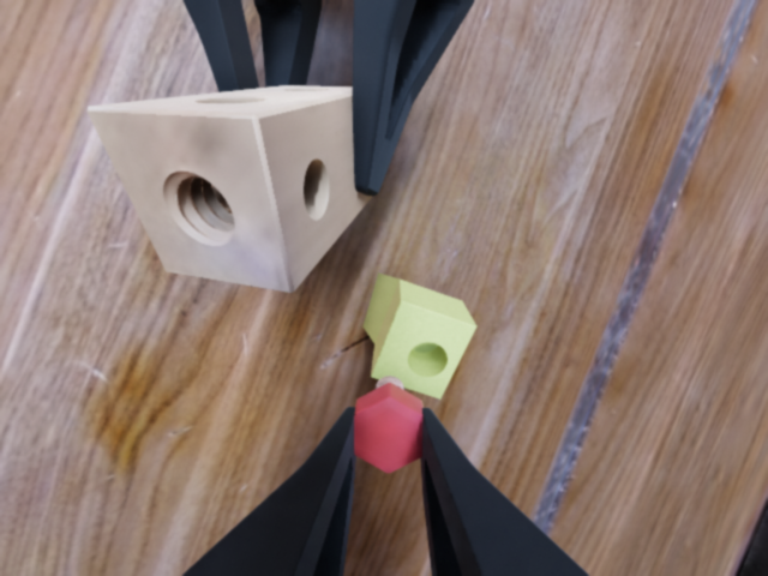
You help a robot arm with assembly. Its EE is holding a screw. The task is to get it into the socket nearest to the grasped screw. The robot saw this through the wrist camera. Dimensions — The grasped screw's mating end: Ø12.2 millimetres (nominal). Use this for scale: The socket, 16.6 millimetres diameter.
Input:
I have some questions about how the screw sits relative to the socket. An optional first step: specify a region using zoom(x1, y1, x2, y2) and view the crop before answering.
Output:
zoom(290, 300, 500, 510)
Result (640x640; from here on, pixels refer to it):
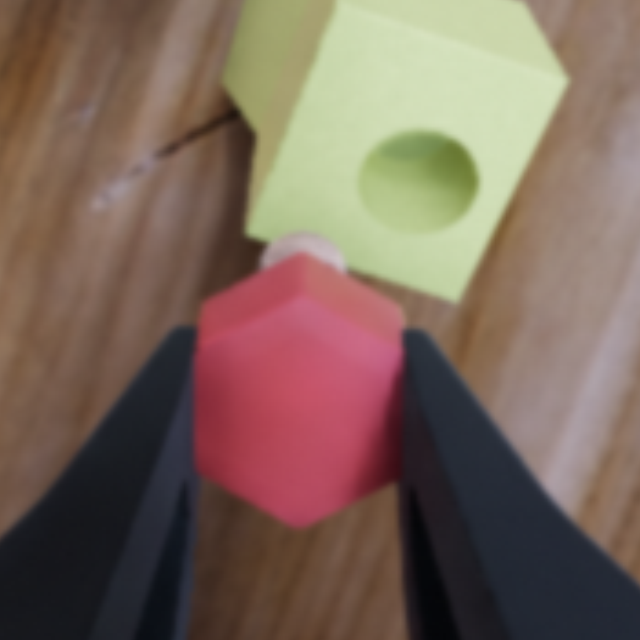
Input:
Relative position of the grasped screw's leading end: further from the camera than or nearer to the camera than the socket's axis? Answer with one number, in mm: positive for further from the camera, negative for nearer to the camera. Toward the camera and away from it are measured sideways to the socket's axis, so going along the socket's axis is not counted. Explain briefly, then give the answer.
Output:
Leading end at (302, 271), socket at (418, 183)
Gap along the axis ≈ 4.7 mm
Pushed straight in, it lands at (303, 250)
Its miss has a component of 61.1 px further from the camera
Scale that way ≈ 6.14 px/mm
Offset = 61.1 / 6.14 = 10.0 mm
Final answer: 10.0
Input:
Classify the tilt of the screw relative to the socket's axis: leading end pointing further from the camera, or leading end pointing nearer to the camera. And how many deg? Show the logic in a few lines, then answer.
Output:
If it were straight, the screw would be seen about 37° from end-on
It's seen about 25° from end-on
Its rear end leans 37 - 25 = 12° nearer to the camera, so its leading end points further from the camera
Final answer: Further, 12°
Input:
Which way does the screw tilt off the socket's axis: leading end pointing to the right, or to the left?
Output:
Left
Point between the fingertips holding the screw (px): (298, 370)
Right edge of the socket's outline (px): (479, 179)
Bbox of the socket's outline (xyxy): [358, 129, 478, 234]
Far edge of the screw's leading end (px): (306, 313)
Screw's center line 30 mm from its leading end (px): (300, 397)
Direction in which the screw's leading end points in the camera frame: [0.03, -0.12, 0.99]
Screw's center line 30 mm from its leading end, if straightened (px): (297, 448)
